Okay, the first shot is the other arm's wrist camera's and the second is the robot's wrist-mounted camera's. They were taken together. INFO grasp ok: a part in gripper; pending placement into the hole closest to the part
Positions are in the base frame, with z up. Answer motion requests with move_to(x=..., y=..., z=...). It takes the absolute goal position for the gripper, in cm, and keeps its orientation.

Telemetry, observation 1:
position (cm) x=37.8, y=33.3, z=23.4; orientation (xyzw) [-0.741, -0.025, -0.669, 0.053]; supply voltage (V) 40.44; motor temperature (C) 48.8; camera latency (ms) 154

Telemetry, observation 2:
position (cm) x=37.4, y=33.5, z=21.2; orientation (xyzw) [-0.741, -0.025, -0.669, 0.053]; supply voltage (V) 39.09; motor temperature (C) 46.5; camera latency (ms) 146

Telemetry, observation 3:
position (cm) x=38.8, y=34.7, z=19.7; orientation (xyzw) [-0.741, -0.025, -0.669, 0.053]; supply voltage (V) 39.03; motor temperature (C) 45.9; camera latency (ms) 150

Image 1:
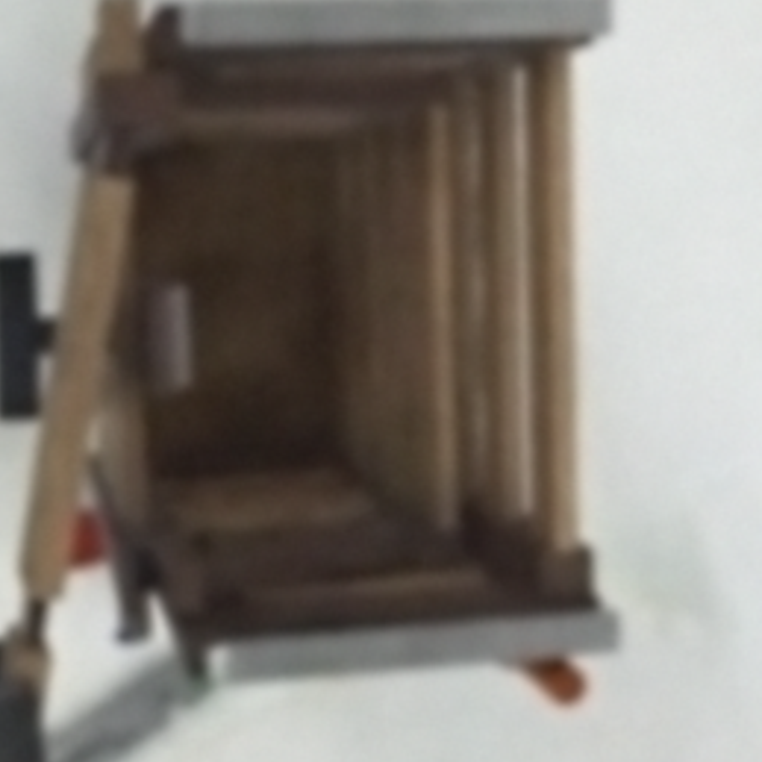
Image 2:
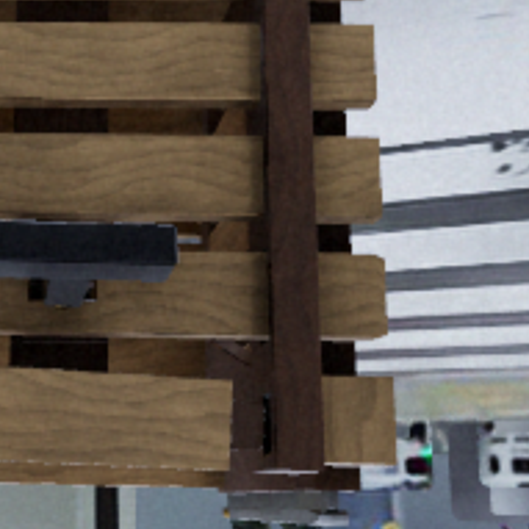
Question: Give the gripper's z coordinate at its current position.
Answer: 19.7 cm
